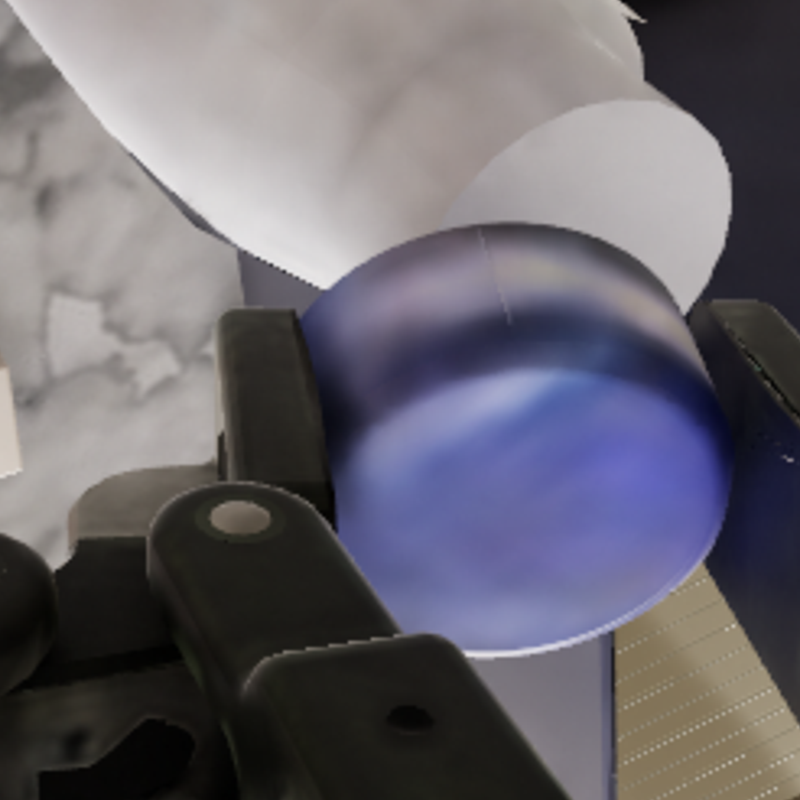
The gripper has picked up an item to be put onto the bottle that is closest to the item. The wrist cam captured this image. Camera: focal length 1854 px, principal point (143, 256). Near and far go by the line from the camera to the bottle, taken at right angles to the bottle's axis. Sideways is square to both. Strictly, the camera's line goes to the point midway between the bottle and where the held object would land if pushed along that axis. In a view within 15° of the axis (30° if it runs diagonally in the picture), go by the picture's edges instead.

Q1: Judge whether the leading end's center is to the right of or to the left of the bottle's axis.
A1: left
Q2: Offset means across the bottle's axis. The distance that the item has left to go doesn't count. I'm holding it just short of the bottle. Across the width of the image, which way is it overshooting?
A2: To the left.
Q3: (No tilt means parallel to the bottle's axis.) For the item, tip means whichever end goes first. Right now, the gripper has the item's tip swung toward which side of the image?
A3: Right
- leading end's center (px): (478, 388)
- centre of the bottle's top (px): (573, 265)
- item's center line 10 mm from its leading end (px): (496, 465)
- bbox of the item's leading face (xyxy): [269, 220, 688, 534]
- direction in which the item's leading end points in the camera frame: [-0.01, -0.62, 0.79]
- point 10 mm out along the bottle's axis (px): (631, 319)
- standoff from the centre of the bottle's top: 11.3 mm
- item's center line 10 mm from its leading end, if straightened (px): (535, 453)
